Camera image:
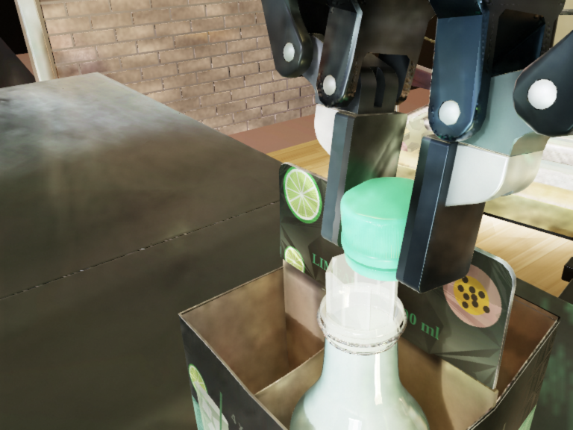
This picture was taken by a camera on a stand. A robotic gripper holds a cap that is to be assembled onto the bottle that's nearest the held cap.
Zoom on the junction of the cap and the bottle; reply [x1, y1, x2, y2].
[270, 140, 510, 380]
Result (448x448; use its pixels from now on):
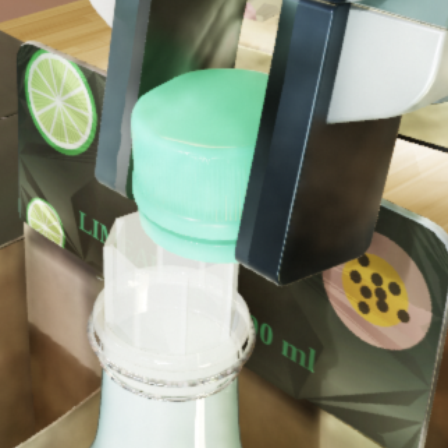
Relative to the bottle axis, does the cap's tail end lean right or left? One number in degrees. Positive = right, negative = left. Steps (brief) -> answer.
Leading end at (223, 211)
10 mm back along its center line: (221, 155)
If it were straight, that would be at (226, 153)
The difference has a component of 4.4 px left
At about 7.06 px/mm, that's 4.4 / 7.06 = 0.6 mm
Its tail end leans asin(0.6 / 10) = 3° that way, so its leading end points right
Answer: -3
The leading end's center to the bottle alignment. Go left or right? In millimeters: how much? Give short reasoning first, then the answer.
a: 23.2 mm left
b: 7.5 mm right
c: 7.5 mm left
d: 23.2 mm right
Leading end at (223, 211), bottle at (171, 241)
Gap along the axis ≈ 5.3 mm
Pushed straight on, it lands at (221, 241)
Its miss has a component of 49.9 px right
Scale that way ≈ 6.66 px/mm
Offset = 49.9 / 6.66 = 7.5 mm
Answer: c
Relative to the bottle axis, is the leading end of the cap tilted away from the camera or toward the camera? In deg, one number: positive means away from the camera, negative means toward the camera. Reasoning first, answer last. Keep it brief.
If it were straight, the cap would be seen about 58° from end-on
It's seen about 55° from end-on
Its tail end leans 58 - 55 = 3° toward the camera, so its leading end points away from the camera
Answer: 3
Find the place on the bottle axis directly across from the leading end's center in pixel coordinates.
(172, 211)
